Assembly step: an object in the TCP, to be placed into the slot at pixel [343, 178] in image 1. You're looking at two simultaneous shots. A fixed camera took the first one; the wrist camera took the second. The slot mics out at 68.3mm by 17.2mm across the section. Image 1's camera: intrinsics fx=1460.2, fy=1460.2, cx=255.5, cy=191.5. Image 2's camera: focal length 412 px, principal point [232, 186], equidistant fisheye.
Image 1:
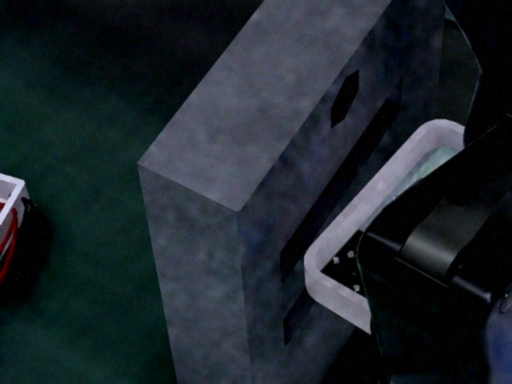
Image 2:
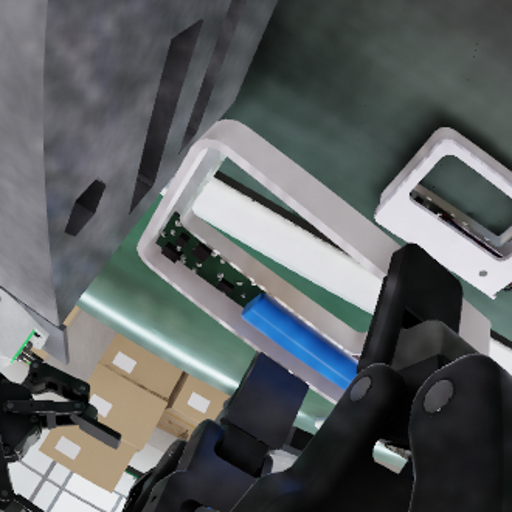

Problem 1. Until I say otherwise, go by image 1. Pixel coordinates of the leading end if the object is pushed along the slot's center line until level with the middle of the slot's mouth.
[326, 180]
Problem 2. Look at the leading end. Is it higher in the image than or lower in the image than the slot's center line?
lower
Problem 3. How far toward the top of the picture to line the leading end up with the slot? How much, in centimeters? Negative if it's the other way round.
0.24
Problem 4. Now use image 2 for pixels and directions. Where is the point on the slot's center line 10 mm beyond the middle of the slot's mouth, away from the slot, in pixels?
[189, 144]
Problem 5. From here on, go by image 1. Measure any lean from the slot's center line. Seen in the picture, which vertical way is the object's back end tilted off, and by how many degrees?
Down, 4.2°
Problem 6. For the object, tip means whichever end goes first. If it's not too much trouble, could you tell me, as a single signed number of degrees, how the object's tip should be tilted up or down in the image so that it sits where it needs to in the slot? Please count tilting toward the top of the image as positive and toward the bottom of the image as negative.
-4.2°
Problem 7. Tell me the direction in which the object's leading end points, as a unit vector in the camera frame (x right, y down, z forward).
[-0.78, -0.46, 0.43]
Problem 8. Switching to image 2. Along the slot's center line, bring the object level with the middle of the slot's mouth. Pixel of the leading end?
[135, 171]
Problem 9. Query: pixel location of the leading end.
[170, 192]
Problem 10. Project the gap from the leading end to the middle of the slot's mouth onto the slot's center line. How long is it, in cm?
1.19 cm
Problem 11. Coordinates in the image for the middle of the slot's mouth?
[159, 128]
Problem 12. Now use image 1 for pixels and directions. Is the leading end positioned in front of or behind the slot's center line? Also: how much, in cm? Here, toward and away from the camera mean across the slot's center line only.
in front, 1.42 cm
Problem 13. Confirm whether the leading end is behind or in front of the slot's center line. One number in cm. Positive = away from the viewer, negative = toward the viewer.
-1.42
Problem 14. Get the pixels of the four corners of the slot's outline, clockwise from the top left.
[403, 74], [400, 111], [281, 286], [279, 252]
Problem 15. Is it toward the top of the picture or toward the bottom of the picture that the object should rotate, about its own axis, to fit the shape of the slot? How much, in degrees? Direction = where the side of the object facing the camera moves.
down, 1.7°
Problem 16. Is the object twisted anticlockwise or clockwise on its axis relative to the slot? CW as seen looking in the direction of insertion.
clockwise
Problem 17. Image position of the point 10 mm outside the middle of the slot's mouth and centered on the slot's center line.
[375, 192]
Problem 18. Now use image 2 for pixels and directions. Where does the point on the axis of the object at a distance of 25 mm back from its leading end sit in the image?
[240, 245]
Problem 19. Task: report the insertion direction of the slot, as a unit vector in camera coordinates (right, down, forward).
[-0.87, -0.49, 0.04]
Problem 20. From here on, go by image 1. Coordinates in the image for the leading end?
[365, 198]
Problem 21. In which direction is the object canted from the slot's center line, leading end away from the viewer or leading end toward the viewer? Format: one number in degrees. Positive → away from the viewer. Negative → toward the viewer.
6.9
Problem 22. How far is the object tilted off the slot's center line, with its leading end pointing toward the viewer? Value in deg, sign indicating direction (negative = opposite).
-6.9
